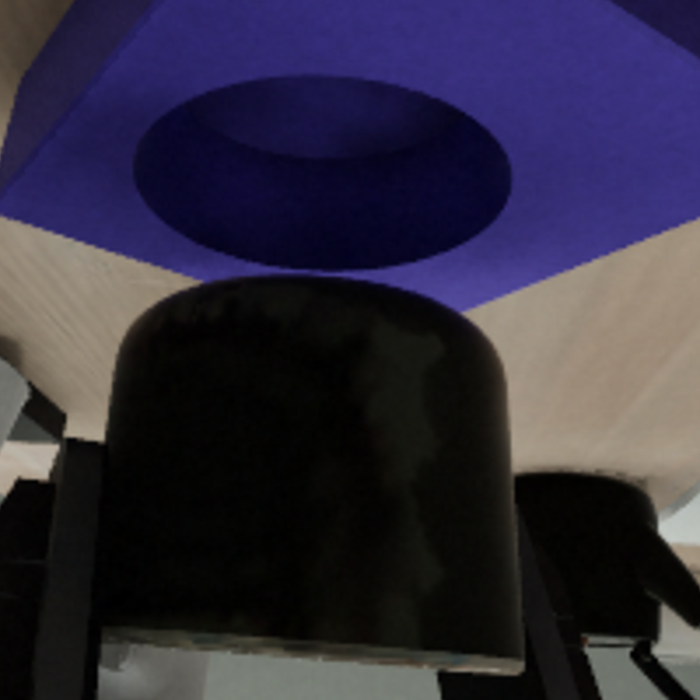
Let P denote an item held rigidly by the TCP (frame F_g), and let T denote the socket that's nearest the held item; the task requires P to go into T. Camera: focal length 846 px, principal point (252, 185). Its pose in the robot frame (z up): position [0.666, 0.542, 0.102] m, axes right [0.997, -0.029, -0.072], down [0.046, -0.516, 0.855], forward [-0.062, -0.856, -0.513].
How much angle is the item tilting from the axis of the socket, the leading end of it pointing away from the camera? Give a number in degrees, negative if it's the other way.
-2
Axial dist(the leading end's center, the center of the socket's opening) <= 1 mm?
No
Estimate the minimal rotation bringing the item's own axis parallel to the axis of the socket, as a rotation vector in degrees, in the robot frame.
[-2, 0, 0]
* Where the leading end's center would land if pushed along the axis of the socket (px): (314, 204)
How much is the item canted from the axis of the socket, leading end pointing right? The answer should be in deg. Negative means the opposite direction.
0
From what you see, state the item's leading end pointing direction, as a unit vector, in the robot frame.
[0.00, 0.03, -1.00]
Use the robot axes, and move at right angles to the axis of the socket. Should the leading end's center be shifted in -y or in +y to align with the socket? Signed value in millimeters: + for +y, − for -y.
4.3
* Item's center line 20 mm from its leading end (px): (304, 467)
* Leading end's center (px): (309, 334)
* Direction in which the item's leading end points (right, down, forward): [0.07, -0.87, 0.48]
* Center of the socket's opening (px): (319, 191)
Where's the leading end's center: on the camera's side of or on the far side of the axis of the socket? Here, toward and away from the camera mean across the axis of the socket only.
Far side
